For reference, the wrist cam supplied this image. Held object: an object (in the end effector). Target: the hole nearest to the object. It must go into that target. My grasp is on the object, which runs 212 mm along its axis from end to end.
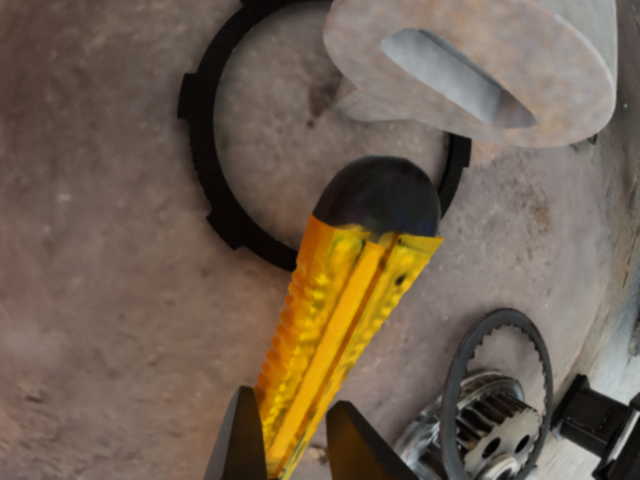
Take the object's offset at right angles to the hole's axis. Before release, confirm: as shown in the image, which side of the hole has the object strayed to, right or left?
Left
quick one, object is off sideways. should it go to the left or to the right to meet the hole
to the right
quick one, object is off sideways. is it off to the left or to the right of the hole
to the left
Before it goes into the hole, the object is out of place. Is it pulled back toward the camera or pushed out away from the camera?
Pushed out
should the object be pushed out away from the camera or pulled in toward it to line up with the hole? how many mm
pulled in toward the camera, 25.1 mm
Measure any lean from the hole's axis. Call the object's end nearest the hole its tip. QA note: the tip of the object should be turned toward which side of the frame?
Left
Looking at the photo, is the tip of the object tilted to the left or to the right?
To the right.
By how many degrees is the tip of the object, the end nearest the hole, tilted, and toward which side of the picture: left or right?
6° to the right
